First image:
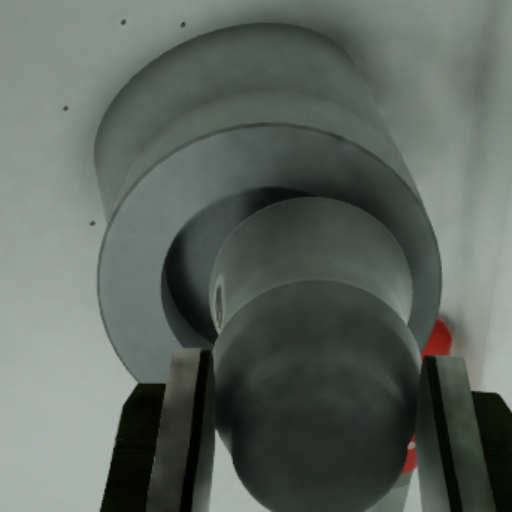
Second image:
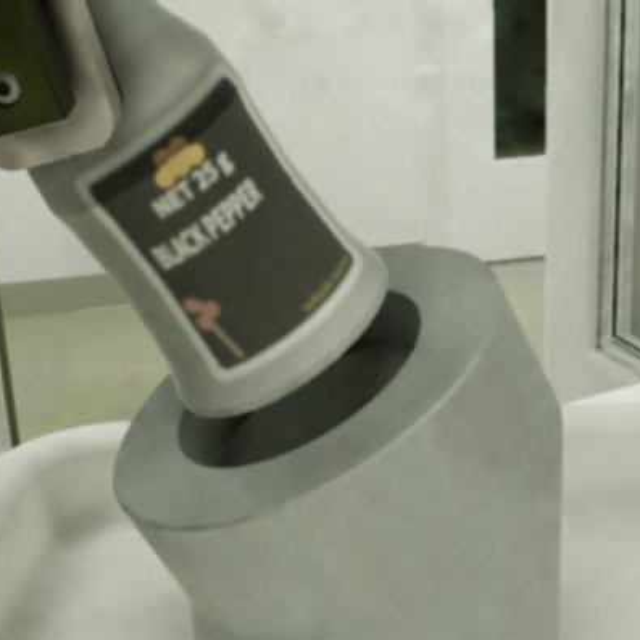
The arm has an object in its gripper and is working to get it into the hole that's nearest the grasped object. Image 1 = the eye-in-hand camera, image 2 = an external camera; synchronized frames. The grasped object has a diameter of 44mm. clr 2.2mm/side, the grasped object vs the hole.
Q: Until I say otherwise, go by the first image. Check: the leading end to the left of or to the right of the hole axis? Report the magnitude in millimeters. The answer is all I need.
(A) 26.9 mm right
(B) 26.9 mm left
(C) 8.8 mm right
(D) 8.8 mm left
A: C
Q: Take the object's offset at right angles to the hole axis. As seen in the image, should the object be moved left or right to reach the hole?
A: Left
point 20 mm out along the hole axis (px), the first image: [271, 331]
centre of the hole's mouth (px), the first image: [270, 289]
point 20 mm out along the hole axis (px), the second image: [239, 283]
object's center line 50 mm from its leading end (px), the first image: [316, 396]
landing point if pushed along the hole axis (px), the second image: [294, 350]
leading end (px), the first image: [310, 292]
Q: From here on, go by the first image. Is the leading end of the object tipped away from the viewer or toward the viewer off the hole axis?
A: away
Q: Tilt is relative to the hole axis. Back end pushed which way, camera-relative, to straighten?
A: Away from the camera.
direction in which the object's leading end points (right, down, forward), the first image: [-0.01, -0.29, 0.96]
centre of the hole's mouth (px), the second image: [295, 373]
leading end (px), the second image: [284, 335]
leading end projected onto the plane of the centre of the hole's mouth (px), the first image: [310, 285]
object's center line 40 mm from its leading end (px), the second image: [156, 157]
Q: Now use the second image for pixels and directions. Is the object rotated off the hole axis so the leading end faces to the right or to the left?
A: right
